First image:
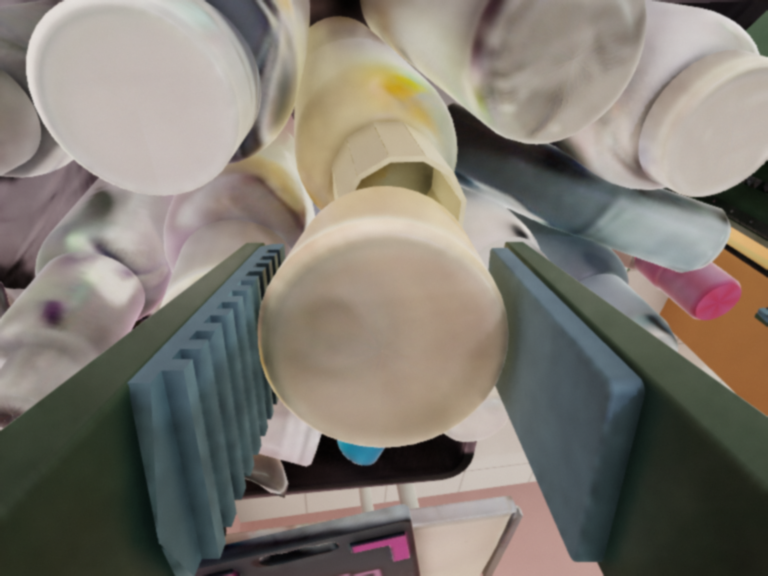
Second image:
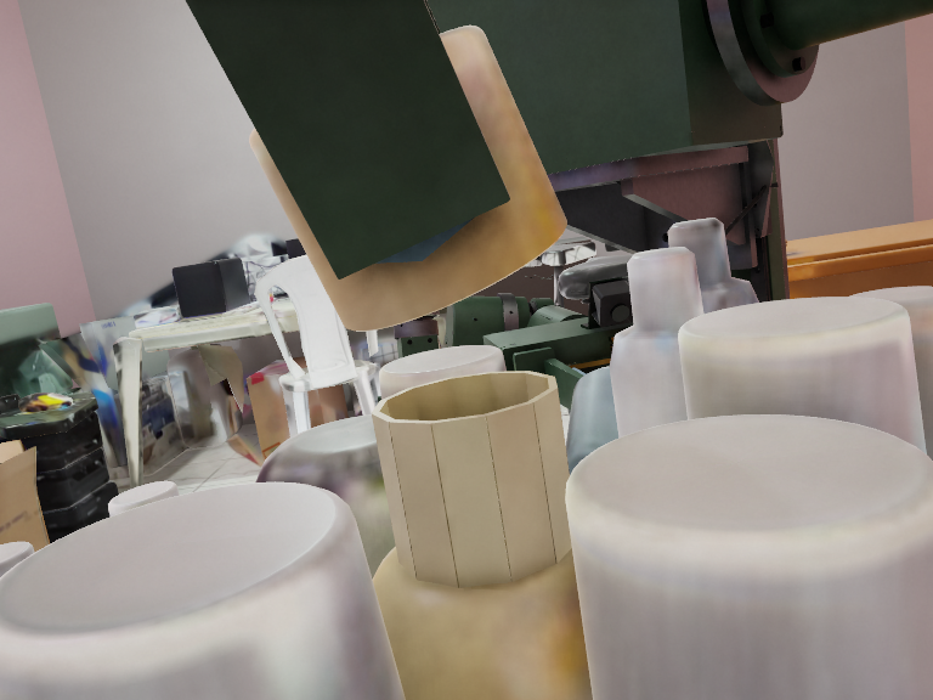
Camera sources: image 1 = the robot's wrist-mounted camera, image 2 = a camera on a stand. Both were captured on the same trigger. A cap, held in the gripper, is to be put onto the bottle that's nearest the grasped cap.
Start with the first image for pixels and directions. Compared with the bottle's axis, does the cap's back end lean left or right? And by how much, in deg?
3.6° left
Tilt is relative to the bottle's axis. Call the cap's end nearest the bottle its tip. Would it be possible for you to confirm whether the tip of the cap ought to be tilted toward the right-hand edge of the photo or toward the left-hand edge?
It ought to be tilted toward the left-hand edge.
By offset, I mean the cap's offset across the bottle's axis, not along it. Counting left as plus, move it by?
-8.8 mm
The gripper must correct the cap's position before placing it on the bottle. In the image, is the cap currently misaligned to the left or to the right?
To the left
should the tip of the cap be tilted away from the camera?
no
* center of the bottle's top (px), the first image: (403,218)
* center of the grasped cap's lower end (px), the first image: (384,277)
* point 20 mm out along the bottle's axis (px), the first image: (421,260)
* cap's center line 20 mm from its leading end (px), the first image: (385,316)
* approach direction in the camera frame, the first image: [-0.16, -0.59, 0.79]
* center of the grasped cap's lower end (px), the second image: (454,272)
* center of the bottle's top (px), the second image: (465,394)
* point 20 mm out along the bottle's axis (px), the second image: (447,284)
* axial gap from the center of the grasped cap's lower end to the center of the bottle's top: 22.4 mm
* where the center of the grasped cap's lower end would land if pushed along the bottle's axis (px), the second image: (475,405)
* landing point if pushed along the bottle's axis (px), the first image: (370,228)
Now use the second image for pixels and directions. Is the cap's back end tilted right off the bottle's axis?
no
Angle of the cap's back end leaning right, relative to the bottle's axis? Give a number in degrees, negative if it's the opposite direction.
-16.0
